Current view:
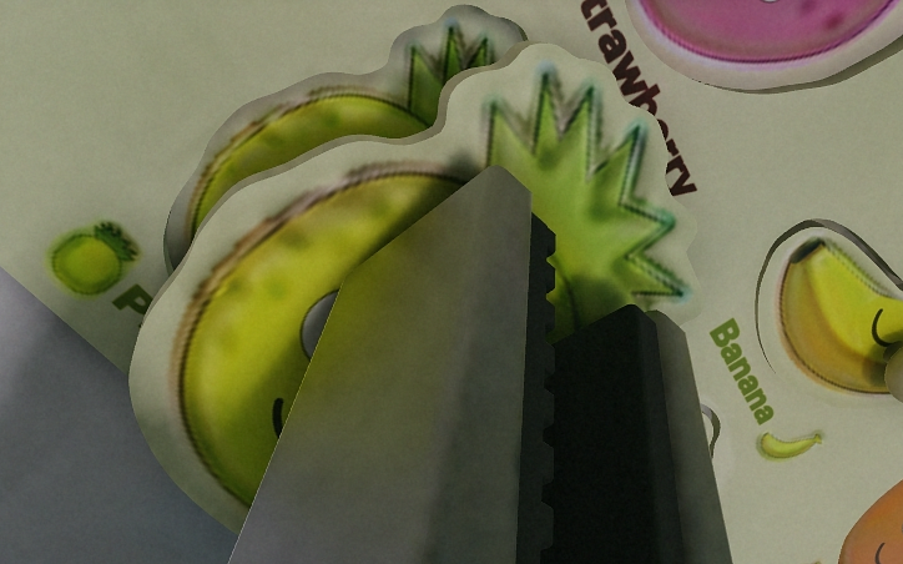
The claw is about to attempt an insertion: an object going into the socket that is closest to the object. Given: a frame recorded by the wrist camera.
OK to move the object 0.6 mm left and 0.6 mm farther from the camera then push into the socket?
Not yet. Tilt the object's back end 5° left and 3° farther from the camera, pivoting on its leading end. Then make that move, and slide it straight in.
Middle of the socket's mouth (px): (393, 230)
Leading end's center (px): (430, 325)
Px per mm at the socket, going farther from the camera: 6.3
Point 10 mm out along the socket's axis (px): (403, 259)
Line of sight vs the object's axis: 29°
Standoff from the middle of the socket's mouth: 28.8 mm
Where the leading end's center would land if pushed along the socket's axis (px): (396, 225)
